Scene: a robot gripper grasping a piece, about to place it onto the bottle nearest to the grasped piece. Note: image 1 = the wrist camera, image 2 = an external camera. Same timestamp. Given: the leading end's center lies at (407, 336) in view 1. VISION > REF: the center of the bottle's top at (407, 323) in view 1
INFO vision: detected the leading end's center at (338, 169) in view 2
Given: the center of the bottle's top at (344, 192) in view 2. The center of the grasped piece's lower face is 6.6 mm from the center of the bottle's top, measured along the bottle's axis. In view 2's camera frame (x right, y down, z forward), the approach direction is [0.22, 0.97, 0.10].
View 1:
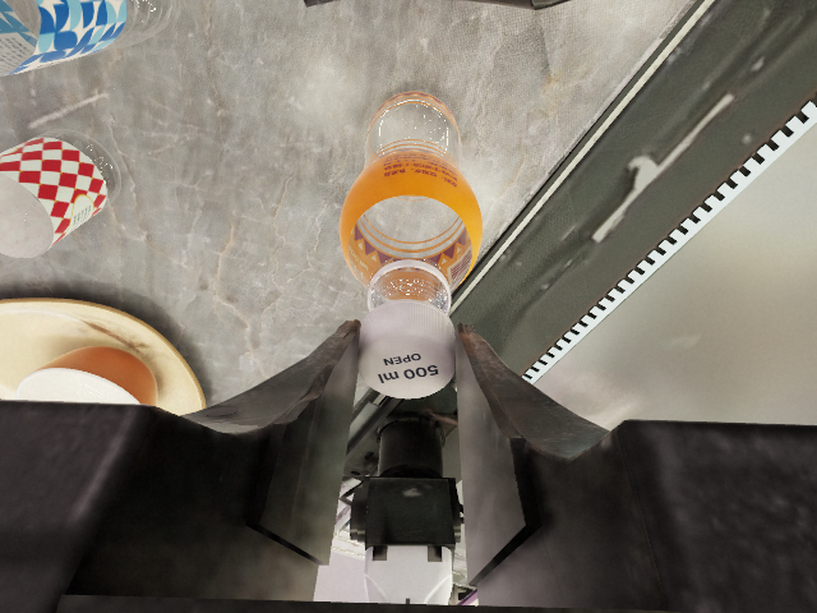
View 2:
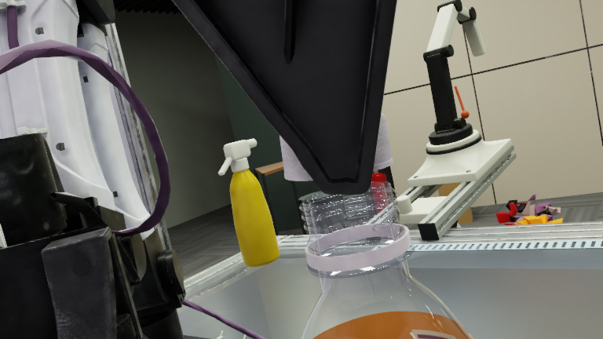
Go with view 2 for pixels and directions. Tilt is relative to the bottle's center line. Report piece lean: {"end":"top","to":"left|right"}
{"end":"top","to":"right"}
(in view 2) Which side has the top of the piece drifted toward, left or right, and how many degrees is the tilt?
Right, 4°
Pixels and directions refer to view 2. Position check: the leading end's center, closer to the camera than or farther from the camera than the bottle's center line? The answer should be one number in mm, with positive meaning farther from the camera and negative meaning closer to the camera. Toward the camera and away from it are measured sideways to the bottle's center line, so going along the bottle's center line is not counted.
0.1
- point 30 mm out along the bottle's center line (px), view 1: (405, 390)
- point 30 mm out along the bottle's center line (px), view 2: (320, 86)
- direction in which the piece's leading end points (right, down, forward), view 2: [0.15, 0.98, 0.12]
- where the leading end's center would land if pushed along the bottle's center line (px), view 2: (343, 192)
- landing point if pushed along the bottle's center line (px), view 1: (407, 323)
